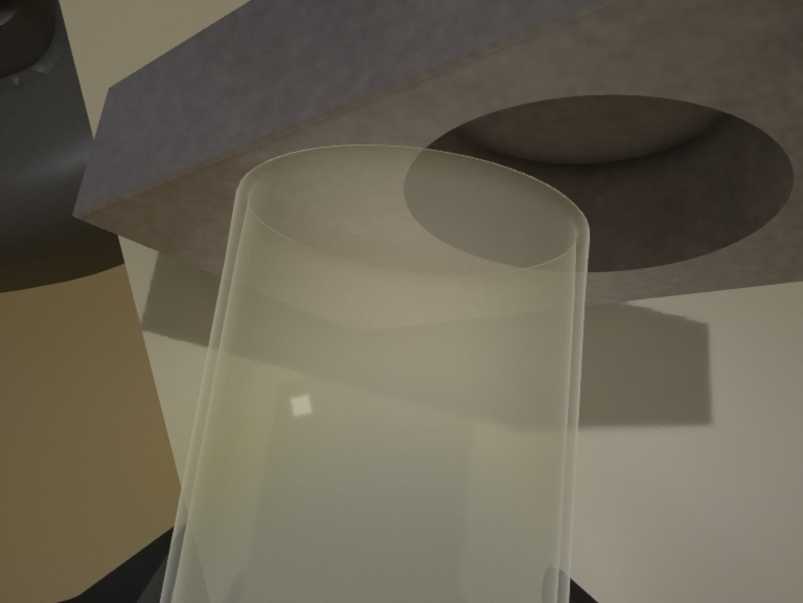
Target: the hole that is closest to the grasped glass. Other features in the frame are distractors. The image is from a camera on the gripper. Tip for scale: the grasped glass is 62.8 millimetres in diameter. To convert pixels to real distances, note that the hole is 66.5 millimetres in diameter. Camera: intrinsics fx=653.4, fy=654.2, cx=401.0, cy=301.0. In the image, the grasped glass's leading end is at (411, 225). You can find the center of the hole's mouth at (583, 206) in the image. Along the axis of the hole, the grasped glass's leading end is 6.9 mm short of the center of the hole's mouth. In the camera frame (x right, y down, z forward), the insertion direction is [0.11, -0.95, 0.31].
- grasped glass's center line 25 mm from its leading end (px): (395, 360)
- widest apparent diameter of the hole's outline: 389 px
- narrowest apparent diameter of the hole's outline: 177 px
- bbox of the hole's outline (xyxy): [404, 94, 793, 272]
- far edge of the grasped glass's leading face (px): (425, 274)
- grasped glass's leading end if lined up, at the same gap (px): (582, 240)
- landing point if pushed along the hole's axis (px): (415, 191)
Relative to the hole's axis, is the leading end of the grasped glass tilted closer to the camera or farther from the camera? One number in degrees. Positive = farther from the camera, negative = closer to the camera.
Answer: -4
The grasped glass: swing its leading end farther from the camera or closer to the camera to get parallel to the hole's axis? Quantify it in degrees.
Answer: 4° farther
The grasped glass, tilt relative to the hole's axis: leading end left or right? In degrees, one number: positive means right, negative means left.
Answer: 1
